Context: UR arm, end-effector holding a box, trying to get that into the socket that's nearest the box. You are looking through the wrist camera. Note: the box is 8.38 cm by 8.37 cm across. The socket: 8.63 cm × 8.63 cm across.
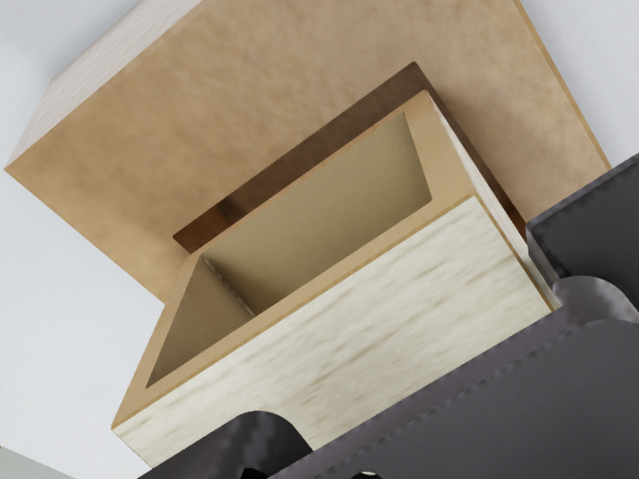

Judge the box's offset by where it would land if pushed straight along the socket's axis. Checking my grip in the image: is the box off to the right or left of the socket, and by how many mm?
Right, 1.1 mm

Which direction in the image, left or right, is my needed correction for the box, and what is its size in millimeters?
Left, 1.1 mm

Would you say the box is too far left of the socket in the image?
No

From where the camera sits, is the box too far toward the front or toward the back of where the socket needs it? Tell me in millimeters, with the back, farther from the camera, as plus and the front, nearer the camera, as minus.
+4.0 mm

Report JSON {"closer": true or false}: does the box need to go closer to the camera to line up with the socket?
{"closer": true}

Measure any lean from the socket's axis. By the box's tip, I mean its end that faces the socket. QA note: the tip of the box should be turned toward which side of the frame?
Left

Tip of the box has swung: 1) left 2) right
2

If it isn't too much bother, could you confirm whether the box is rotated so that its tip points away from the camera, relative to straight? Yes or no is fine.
Yes

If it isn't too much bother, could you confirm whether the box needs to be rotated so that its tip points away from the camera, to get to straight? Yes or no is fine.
No

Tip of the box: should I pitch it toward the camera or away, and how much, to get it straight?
Toward, 12°
